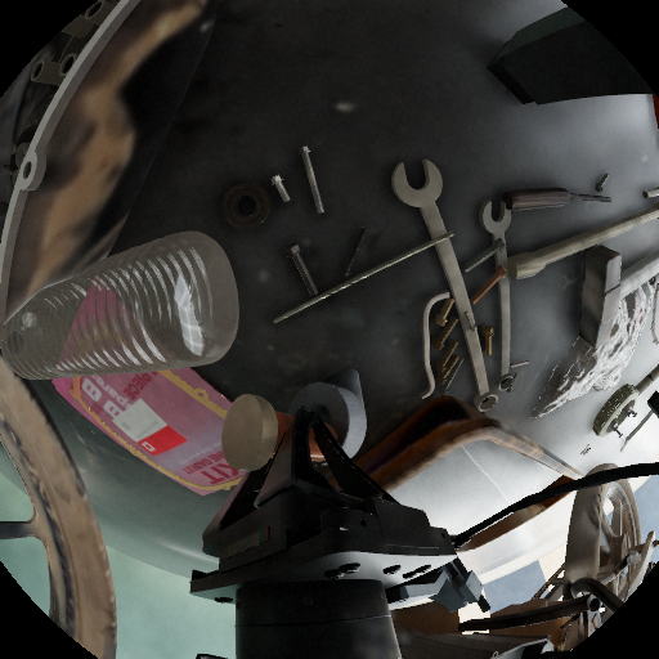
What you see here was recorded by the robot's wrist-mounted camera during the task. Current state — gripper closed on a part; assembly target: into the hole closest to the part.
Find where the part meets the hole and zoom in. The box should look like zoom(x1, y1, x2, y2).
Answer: zoom(190, 310, 400, 520)
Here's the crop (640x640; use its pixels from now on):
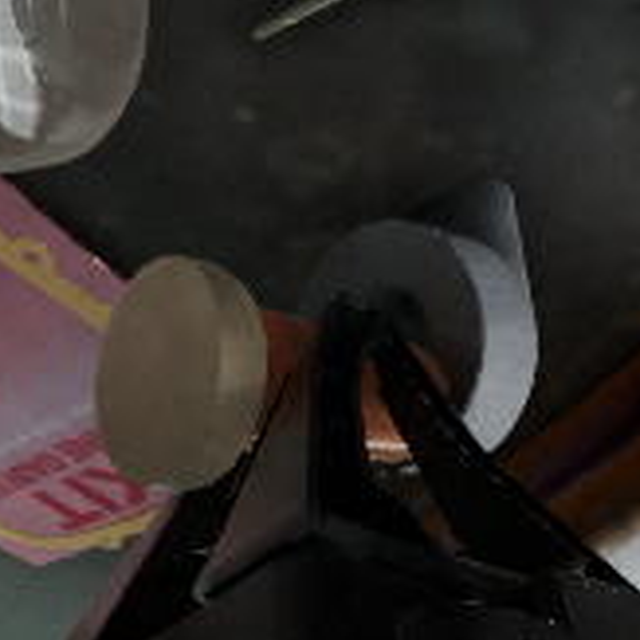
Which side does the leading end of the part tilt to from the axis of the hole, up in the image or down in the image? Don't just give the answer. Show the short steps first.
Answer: Leading end at [403, 402]
50 mm back along its center line: [210, 370]
If it were straight, that would be at [214, 382]
The difference has a component of 10.1 px up in the image
At about 5.7 px/mm, that's 10.1 / 5.7 = 1.8 mm
Its rear end leans asin(1.8 / 50) = 2° that way, so its leading end points down in the image
Answer: Down
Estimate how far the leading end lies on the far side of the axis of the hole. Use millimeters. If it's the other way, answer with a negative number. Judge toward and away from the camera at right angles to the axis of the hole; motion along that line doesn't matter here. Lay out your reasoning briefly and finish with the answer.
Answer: Leading end at [403, 402], hole at [375, 344]
Gap along the axis ≈ 3.7 mm
Pushed straight in, it lands at [414, 403]
Its miss has a component of 45.4 px closer to the camera
Scale that way ≈ 3.44 px/mm
Offset = 45.4 / 3.44 = 13.2 mm
Answer: -13.2
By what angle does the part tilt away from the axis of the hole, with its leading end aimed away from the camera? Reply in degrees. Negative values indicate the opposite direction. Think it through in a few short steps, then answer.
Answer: If it were straight, the part would be seen about 40° from end-on
It's seen about 42° from end-on
Its rear end leans 42 - 40 = 2° farther from the camera, so its leading end points closer to the camera
Answer: -2
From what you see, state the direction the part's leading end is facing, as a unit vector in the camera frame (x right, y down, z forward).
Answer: [0.65, 0.38, 0.66]
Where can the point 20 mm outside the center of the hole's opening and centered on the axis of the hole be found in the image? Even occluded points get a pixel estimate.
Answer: [312, 333]
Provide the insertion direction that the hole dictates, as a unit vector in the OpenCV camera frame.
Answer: [0.62, 0.35, 0.70]
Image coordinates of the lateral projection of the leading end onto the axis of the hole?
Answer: [365, 342]
